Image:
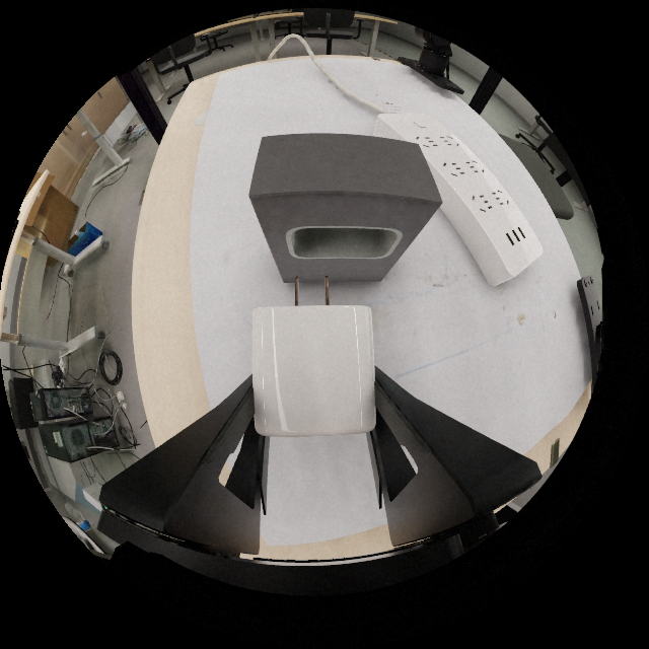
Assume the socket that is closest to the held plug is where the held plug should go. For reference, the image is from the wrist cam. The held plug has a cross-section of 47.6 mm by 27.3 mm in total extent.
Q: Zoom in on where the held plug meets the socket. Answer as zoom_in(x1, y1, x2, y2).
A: zoom_in(190, 190, 500, 500)
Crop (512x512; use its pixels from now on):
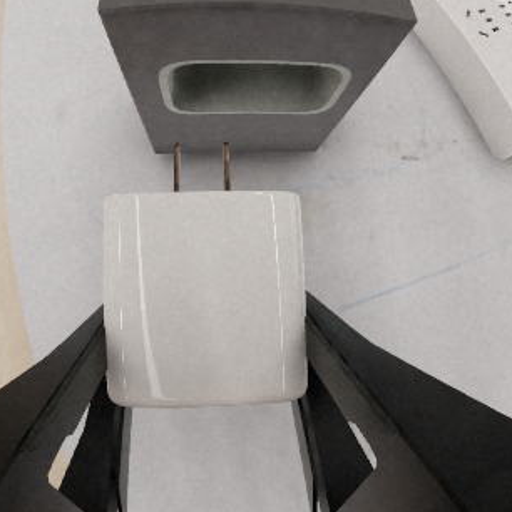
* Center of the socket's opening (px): (254, 90)
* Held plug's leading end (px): (201, 143)
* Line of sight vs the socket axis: 61 degrees
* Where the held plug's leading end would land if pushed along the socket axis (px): (200, 86)

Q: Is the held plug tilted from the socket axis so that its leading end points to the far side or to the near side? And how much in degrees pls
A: 1 degree to the far side

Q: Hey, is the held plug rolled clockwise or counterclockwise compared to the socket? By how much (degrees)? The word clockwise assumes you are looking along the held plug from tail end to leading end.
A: 2 degrees clockwise

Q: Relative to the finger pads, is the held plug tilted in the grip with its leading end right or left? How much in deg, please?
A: 2 degrees right

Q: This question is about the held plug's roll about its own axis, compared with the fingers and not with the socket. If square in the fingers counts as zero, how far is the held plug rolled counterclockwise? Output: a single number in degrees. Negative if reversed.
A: -1

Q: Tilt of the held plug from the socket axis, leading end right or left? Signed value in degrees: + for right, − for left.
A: 0

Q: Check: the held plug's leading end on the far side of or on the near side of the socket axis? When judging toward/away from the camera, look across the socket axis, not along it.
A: Near side
